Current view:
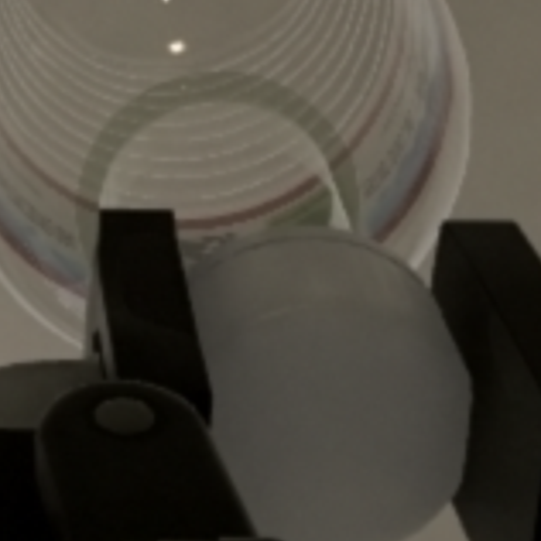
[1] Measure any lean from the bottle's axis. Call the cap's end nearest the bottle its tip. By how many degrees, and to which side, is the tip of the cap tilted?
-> 2° to the left

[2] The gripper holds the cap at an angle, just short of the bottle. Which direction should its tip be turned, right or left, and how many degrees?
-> Right, 2 degrees

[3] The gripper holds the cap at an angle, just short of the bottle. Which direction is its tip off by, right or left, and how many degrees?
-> Left, 2 degrees

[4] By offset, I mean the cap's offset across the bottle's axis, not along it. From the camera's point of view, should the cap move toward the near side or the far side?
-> Toward the near side.

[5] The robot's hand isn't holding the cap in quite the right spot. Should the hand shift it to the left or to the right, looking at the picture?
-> It should shift it to the left.

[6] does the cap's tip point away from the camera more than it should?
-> no
